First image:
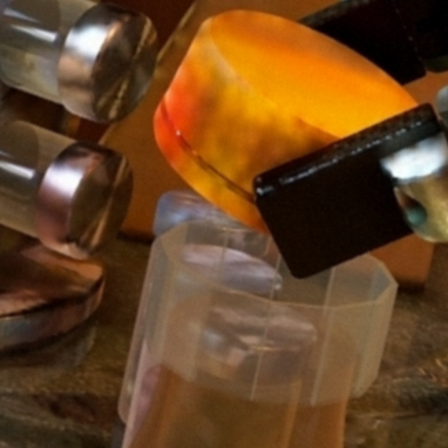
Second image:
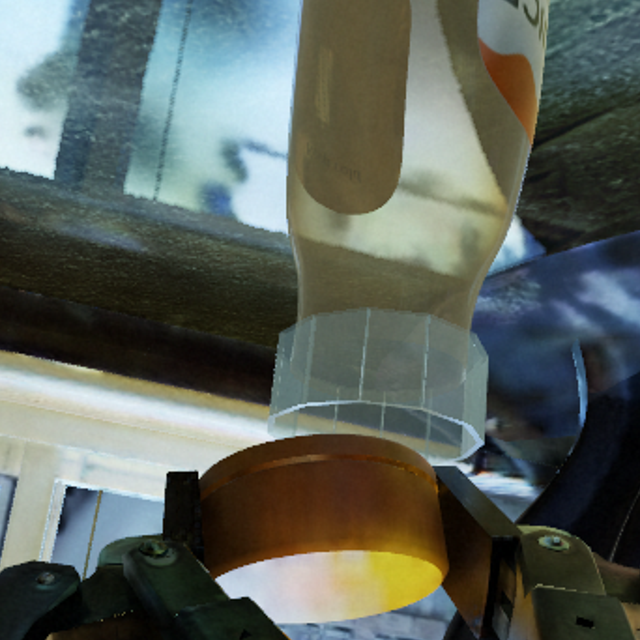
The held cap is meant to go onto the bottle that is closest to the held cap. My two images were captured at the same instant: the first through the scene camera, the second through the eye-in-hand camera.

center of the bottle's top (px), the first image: (279, 260)
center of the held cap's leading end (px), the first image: (269, 177)
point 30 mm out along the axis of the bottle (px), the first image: (309, 117)
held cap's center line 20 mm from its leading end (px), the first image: (314, 95)
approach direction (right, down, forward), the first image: [-0.22, 0.94, 0.28]
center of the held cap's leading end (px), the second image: (310, 490)
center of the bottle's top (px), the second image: (370, 438)
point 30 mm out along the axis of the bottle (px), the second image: (358, 570)
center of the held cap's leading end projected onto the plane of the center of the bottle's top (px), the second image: (317, 434)
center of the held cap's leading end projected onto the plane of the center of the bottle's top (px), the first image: (257, 238)
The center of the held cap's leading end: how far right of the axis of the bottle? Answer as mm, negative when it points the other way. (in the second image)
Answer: -12
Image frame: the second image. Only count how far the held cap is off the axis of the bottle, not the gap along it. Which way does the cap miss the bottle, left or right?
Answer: left
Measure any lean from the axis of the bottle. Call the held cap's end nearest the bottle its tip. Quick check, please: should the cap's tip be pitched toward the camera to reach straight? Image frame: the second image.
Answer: Yes
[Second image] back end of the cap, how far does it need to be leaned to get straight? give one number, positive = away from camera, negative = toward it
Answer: +13°
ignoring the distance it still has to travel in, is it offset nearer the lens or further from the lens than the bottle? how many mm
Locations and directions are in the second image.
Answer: further from the lens, 1 mm
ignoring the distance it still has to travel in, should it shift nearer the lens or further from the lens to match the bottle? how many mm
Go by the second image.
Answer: nearer the lens, 1 mm
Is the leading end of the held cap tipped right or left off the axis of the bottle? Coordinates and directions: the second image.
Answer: left
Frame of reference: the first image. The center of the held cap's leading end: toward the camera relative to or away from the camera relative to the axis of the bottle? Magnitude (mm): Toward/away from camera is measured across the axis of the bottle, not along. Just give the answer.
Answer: away, 11 mm
